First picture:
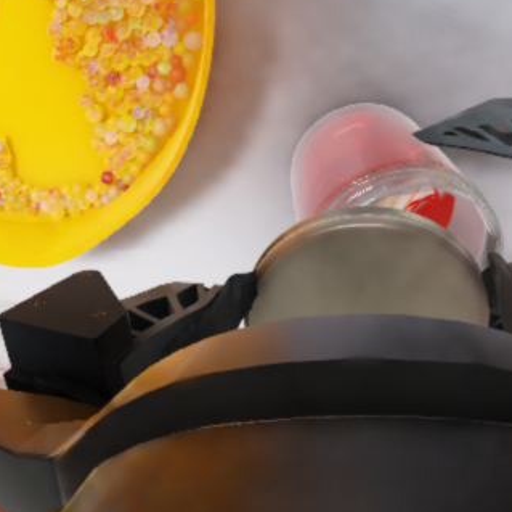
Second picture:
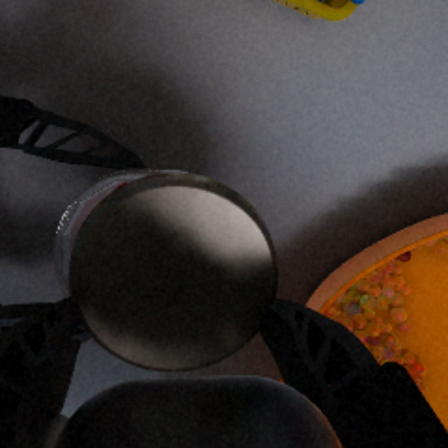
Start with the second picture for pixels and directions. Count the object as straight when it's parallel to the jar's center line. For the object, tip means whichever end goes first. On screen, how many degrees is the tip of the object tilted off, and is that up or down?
9°, up
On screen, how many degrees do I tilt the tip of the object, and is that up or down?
9°, down
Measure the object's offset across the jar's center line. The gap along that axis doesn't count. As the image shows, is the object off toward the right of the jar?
Yes
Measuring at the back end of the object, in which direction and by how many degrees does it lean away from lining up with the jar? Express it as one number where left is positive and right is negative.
-12°
